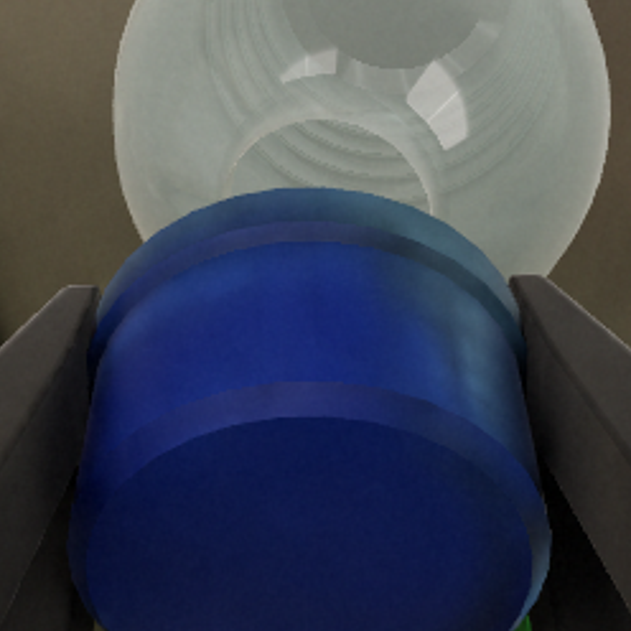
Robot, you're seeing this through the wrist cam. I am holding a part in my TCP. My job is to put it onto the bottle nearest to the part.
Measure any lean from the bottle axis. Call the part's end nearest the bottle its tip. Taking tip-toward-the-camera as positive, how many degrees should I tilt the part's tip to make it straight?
-21 degrees
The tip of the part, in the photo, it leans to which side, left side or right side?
left
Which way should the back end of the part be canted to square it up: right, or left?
It should be canted left.
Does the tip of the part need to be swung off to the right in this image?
Yes.
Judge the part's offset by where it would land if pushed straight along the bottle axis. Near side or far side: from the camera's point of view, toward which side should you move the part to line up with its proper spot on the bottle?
Far side
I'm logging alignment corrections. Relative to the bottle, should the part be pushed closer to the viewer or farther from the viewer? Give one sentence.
It should be pushed farther from the viewer.
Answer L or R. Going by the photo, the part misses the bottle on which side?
R
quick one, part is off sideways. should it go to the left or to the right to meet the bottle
to the left
